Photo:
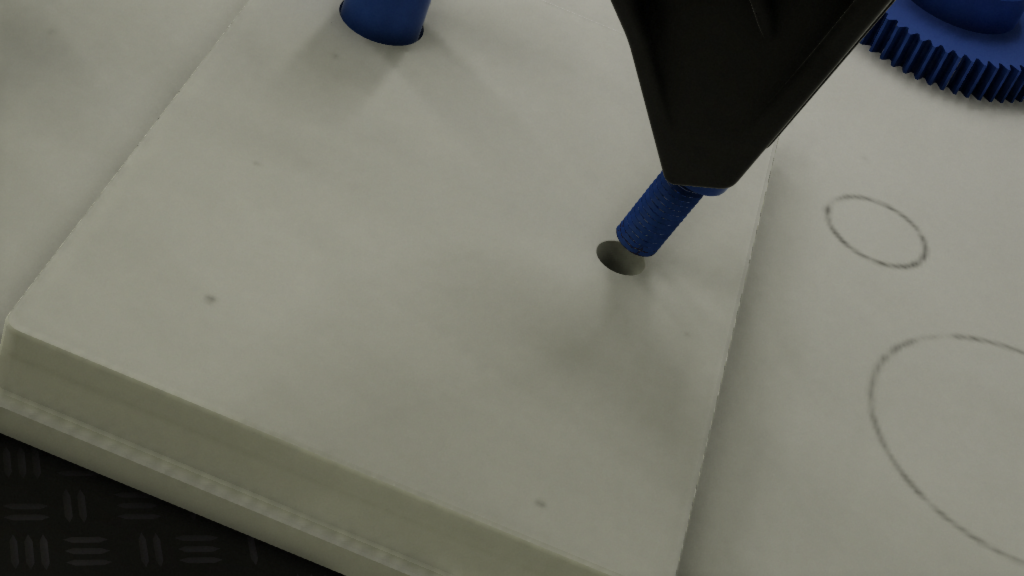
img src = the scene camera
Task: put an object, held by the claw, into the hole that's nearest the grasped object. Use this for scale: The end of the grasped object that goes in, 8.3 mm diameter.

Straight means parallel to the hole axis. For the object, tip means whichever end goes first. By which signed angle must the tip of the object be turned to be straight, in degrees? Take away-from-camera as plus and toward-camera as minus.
-4°
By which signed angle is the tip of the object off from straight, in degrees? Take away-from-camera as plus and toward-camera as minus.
+4°
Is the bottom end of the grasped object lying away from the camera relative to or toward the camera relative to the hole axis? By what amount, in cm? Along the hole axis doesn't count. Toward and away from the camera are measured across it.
Away, 0.14 cm
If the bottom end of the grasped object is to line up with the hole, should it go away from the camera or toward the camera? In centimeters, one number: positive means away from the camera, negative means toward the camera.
-0.14
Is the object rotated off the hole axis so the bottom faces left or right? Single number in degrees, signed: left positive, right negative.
+11
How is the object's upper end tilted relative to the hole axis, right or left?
Right
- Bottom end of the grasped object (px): (636, 239)
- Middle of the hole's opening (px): (621, 257)
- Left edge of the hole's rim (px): (597, 246)
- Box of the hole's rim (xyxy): [597, 240, 645, 274]
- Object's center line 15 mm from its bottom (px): (680, 186)
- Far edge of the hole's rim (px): (627, 244)
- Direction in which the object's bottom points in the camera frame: [-0.46, 0.59, 0.66]
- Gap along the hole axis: 0.39 cm
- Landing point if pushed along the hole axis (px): (628, 256)
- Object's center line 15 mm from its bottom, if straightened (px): (666, 174)
